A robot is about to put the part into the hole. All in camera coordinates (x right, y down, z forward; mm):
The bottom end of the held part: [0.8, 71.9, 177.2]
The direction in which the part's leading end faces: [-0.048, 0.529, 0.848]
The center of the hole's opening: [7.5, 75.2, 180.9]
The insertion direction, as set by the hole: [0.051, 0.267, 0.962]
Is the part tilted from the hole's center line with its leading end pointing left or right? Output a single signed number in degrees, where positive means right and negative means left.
-6
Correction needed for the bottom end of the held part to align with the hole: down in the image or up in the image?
Down
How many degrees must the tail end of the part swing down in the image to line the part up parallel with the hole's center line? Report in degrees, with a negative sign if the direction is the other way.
16
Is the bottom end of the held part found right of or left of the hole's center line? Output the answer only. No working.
Left
